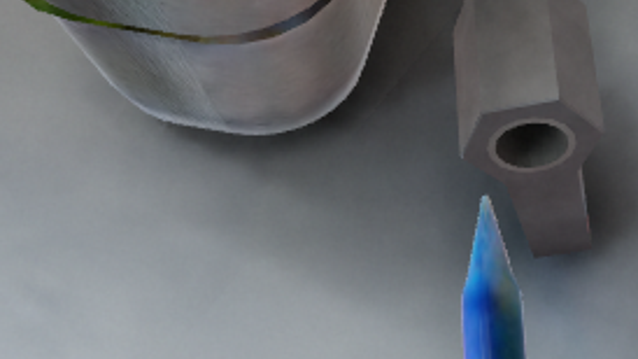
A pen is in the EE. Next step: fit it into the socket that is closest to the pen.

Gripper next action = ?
Shift the pen 8.9 mm right and 11.8 mm to the far side. Then slide it straight in.
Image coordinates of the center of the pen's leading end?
(485, 197)
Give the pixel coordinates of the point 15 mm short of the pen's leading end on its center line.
(490, 277)
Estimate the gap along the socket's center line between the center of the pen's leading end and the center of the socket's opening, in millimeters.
18.0
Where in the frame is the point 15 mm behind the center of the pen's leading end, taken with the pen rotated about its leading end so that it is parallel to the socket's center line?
(491, 277)
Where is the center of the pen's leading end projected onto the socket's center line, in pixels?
(540, 229)
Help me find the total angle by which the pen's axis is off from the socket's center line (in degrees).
0.5
